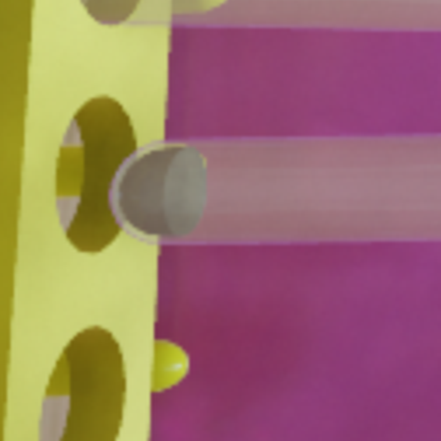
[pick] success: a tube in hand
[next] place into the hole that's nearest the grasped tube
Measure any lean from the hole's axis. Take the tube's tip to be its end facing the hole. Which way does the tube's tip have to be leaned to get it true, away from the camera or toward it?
Toward

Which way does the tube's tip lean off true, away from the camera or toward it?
Away

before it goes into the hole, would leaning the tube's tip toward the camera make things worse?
no

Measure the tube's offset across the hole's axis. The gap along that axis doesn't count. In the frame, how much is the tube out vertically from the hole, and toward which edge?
2.7 mm, toward the bottom edge

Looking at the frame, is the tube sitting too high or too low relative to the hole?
Too low

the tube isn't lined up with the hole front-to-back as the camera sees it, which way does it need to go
forward, toward the camera
